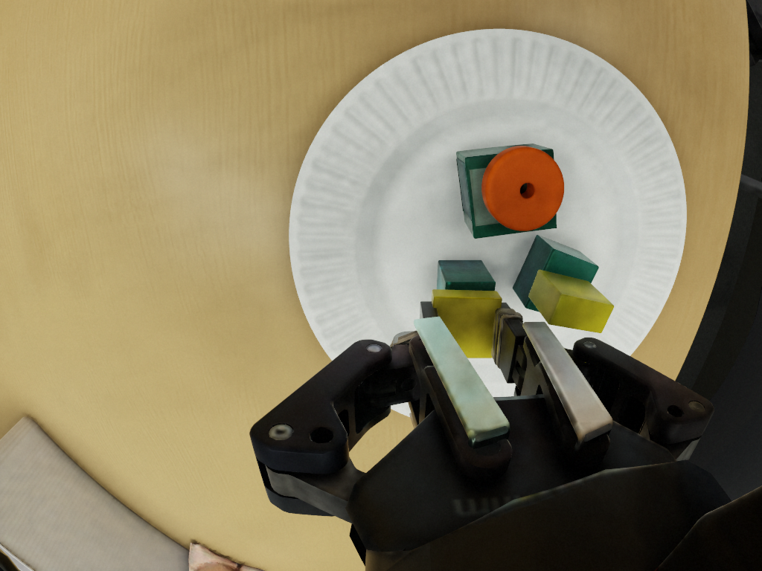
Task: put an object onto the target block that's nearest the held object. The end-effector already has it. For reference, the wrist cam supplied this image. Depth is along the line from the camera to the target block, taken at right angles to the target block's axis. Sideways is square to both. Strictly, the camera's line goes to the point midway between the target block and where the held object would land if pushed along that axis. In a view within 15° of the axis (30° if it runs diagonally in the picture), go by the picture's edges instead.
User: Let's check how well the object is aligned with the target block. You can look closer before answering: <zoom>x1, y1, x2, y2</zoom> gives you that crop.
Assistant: <zoom>400, 250, 510, 360</zoom>
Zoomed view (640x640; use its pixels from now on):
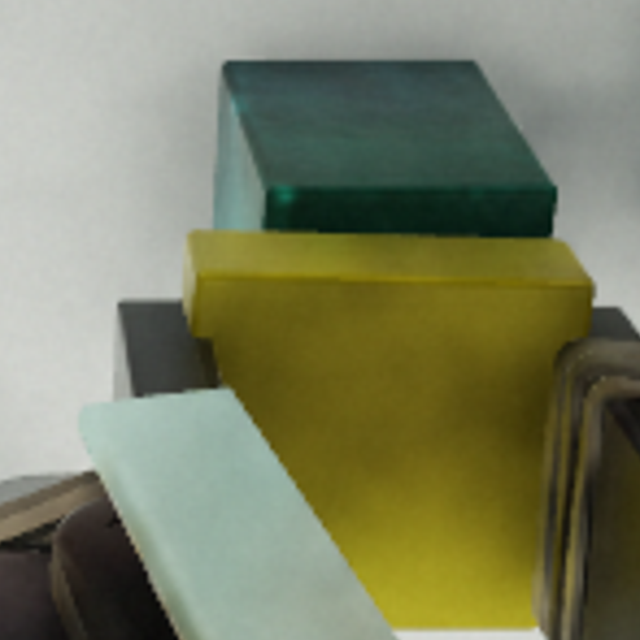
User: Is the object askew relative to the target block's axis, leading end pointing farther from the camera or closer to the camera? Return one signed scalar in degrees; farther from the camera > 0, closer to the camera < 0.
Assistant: 5
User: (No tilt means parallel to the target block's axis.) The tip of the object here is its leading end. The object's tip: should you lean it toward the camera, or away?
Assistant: toward
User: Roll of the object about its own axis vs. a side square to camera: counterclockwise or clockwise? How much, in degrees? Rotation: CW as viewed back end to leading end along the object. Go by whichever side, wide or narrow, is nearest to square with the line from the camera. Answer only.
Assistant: Clockwise, 24°
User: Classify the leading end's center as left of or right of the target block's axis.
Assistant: Left
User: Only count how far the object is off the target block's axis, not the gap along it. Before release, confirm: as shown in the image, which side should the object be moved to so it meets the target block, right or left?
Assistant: Right
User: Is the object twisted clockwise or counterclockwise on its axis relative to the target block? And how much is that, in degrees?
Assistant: Clockwise, 2°
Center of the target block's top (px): (397, 381)
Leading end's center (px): (360, 409)
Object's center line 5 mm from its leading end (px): (370, 437)
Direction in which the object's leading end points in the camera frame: [0.04, -0.36, 0.93]
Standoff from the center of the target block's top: 2.8 mm
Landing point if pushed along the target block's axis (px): (354, 392)
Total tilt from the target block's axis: 5°
